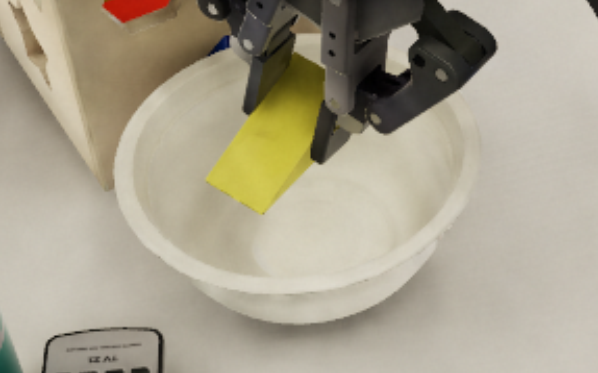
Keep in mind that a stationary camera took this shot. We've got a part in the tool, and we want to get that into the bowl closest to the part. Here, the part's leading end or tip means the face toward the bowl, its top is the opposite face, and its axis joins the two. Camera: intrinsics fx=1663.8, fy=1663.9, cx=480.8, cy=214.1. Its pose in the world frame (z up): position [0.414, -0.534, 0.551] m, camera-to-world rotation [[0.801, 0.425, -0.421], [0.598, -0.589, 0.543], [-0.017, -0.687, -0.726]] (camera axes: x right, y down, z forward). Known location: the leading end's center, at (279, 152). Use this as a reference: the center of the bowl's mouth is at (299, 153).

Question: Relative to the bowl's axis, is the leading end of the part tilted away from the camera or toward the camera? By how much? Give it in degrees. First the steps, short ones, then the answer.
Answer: If it were straight, the part would be seen about 46° from end-on
It's seen about 39° from end-on
Its top leans 46 - 39 = 7° toward the camera, so its leading end points away from the camera
=> away, 7°
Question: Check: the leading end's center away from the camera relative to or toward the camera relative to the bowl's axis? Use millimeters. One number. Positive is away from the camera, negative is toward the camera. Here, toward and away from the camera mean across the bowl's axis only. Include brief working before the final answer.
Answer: Leading end at (279, 152), bowl at (299, 153)
Gap along the axis ≈ 11.4 mm
Pushed straight in, it lands at (282, 171)
Its miss has a component of 15.7 px toward the camera
Scale that way ≈ 1.66 px/mm
Offset = 15.7 / 1.66 = 9.5 mm
=> -9.5
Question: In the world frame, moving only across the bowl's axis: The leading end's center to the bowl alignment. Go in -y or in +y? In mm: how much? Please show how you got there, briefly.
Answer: Move right ≈ 8.1 mm, along [0.68, 0.73, 0.00]
Move away from the camera ≈ 9.4 mm, along [-0.73, 0.68, 0.00]
y: 8.1 × 0.73 + 9.4 × 0.68 = 12.3 mm
=> +y, 12.3 mm
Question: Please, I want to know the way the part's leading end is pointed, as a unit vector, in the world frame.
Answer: [-0.13, 0.04, -0.99]
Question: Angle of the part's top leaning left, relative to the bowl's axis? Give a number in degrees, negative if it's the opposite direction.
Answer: -3
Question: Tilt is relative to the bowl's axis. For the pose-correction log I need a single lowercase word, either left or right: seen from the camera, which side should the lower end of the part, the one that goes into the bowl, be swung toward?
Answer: right
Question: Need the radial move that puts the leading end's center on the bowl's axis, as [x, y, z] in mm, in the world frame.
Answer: [-1.3, 12.4, 0.0]
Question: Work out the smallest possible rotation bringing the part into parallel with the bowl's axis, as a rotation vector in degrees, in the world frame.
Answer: [-3, -7, 0]
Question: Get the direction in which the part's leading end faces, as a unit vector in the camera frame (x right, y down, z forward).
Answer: [-0.06, 0.60, 0.80]
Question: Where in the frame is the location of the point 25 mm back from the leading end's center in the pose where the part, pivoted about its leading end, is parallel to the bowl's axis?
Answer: (273, 107)
